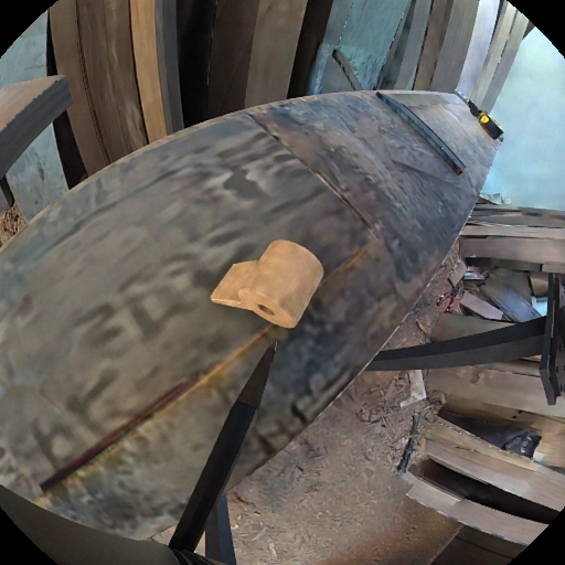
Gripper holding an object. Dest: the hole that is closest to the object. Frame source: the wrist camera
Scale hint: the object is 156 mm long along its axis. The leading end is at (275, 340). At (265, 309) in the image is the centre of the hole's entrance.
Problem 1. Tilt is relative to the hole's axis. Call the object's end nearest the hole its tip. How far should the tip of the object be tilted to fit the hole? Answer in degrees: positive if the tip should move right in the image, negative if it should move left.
+7°

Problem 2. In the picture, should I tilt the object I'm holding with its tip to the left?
No

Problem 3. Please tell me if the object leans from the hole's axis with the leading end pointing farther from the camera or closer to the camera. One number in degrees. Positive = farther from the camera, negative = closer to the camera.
5

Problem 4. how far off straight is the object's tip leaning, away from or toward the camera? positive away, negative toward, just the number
+5°

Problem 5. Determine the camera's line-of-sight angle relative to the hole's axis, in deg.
74°

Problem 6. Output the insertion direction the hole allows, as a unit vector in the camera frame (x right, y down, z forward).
[0.48, -0.78, 0.40]

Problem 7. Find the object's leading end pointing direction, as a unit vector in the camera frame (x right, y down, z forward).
[0.36, -0.80, 0.48]

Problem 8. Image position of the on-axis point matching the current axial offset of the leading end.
(254, 328)
